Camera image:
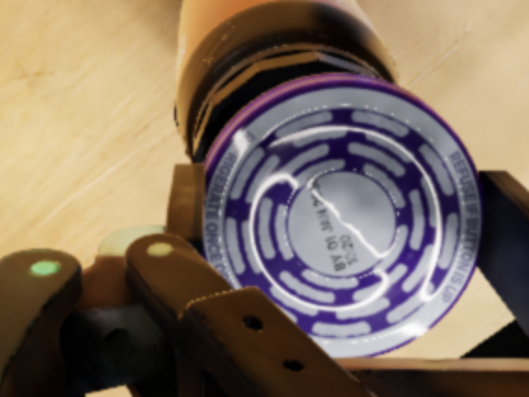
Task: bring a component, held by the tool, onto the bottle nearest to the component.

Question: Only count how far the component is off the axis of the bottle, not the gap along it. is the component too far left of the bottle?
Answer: no
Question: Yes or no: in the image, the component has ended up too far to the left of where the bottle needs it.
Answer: No
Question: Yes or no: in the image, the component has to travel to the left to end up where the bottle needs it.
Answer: Yes
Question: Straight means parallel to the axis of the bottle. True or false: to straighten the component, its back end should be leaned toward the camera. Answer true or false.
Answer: false
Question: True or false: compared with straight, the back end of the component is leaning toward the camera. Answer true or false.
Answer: true
